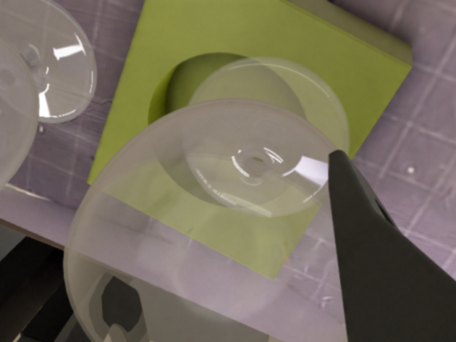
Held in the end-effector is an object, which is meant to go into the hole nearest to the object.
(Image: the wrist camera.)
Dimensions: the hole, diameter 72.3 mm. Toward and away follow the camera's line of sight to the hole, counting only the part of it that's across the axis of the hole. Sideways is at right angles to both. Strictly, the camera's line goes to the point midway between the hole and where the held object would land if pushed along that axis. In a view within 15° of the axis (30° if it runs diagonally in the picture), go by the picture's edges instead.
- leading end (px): [264, 141]
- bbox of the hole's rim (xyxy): [147, 52, 308, 207]
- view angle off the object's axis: 21.1°
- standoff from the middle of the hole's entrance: 15.7 mm
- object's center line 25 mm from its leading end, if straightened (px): [249, 169]

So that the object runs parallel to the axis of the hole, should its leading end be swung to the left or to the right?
right

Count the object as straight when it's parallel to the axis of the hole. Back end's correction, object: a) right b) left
b

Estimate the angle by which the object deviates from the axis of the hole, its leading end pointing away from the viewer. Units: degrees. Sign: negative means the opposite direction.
6.2

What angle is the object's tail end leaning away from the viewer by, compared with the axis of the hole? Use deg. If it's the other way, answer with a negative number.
-6.2

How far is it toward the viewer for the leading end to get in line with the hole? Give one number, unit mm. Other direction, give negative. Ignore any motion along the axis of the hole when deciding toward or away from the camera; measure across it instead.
-15.2
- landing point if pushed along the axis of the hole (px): [272, 126]
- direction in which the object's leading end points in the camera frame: [0.17, -0.45, 0.88]
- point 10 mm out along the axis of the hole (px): [219, 145]
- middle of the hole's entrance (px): [226, 135]
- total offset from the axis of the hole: 21.2 mm
